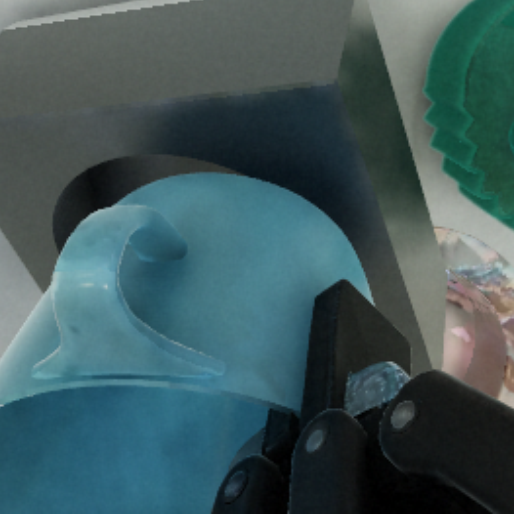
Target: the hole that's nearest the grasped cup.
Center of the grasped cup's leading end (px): (229, 256)
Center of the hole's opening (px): (191, 260)
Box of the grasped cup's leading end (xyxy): [105, 168, 355, 329]
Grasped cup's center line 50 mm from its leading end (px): (195, 443)
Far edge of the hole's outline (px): (167, 339)
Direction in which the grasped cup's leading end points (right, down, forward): [0.10, -0.62, 0.78]
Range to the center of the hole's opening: 26.2 cm
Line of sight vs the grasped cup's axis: 52.8°
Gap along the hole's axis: 10.6 mm
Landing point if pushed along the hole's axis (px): (239, 225)
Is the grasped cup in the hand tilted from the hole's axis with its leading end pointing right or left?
Left
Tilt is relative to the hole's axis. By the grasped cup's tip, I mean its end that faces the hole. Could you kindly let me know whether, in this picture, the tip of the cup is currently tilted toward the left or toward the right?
The tip is tilted toward the left.
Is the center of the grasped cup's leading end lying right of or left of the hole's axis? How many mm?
Right, 9.4 mm
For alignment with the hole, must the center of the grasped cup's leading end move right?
No
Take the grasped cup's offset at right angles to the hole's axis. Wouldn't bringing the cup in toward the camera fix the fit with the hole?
No
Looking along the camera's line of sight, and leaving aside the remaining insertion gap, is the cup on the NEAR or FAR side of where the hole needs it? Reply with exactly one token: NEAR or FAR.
NEAR
